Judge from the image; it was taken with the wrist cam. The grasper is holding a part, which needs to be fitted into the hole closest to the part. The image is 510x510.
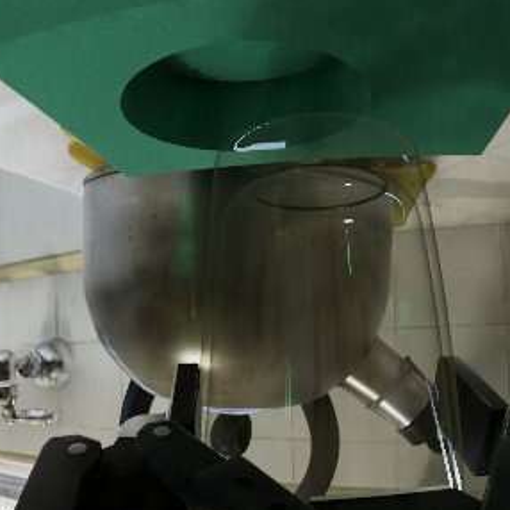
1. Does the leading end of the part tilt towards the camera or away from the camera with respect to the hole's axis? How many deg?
away, 2 degrees

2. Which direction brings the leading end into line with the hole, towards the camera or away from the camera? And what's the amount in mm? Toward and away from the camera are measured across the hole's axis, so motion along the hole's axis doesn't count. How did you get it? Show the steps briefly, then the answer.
Leading end at (315, 152), hole at (245, 107)
Gap along the axis ≈ 7.9 mm
Pushed straight in, it lands at (314, 129)
Its miss has a component of 26.0 px away from the camera
Scale that way ≈ 1.35 px/mm
Offset = 26.0 / 1.35 = 19.3 mm
Final answer: towards, 19.3 mm

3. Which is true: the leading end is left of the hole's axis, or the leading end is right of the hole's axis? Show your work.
Leading end at (315, 152), hole at (245, 107)
Gap along the axis ≈ 7.9 mm
Pushed straight in, it lands at (314, 129)
Its miss has a component of 66.8 px right
Scale that way ≈ 3.32 px/mm
Offset = 66.8 / 3.32 = 20.1 mm
Final answer: right

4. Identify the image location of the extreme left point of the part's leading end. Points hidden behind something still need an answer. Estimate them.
(219, 157)

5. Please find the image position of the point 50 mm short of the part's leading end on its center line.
(324, 310)

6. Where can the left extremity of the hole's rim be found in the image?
(125, 118)

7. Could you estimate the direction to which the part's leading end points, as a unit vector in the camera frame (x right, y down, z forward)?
[-0.02, -1.00, 0.06]

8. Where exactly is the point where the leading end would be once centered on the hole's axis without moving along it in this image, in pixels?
(246, 131)
